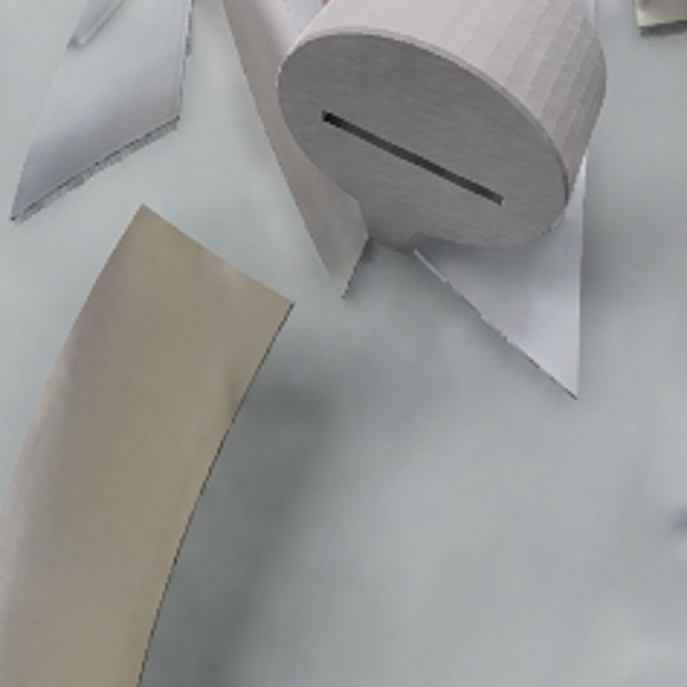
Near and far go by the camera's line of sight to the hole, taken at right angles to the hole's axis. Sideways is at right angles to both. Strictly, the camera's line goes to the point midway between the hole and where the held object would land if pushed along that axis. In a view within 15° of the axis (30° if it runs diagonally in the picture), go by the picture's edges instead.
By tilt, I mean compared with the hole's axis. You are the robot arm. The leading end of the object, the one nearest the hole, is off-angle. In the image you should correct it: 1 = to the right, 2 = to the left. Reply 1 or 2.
2
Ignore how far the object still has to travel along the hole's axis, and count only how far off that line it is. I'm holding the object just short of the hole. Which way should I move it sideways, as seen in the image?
Right.
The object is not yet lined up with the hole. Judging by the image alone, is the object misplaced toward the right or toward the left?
Toward the left
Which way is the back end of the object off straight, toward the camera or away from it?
Away from the camera, by 5°.
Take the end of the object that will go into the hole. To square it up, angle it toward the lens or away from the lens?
Away from the lens
